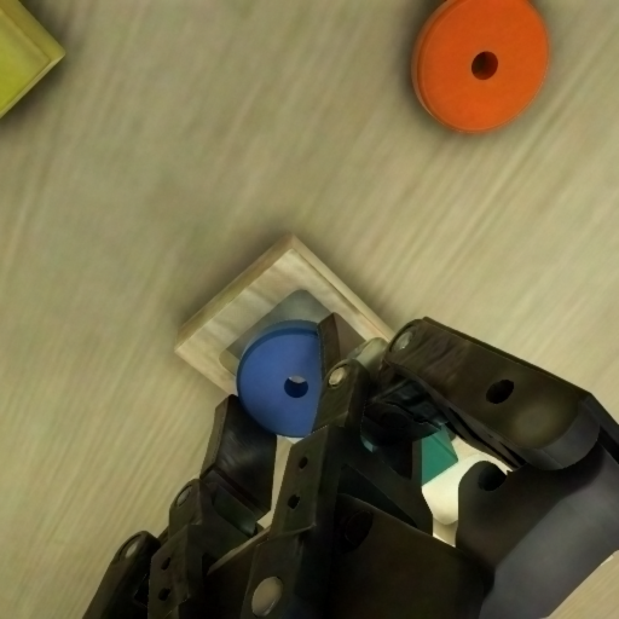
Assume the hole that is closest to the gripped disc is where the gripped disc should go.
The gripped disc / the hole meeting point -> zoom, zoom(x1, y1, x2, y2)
zoom(170, 190, 490, 510)
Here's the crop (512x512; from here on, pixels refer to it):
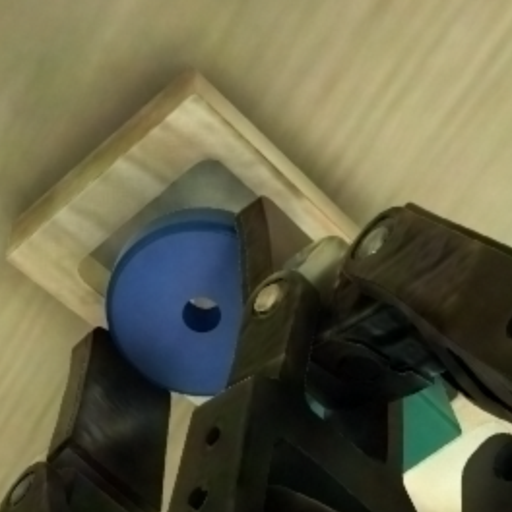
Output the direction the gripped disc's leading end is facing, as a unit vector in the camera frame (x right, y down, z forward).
[0.06, -0.34, 0.94]
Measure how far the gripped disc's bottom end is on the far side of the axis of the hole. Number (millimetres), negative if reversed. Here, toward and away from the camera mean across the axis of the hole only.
-1.6
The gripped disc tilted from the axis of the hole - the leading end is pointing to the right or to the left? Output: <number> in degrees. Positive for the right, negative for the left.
+7
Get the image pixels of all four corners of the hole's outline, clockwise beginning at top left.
(69, 270), (210, 151), (333, 266), (197, 371)
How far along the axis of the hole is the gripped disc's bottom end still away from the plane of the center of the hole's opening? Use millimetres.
10.6 mm
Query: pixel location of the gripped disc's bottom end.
(205, 291)
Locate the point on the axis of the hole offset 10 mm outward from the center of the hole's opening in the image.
(206, 296)
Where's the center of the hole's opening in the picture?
(203, 268)
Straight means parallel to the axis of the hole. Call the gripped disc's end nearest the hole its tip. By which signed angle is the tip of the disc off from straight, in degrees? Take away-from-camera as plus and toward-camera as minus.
+10°
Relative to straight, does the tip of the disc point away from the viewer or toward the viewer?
away
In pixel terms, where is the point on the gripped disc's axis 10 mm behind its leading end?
(201, 314)
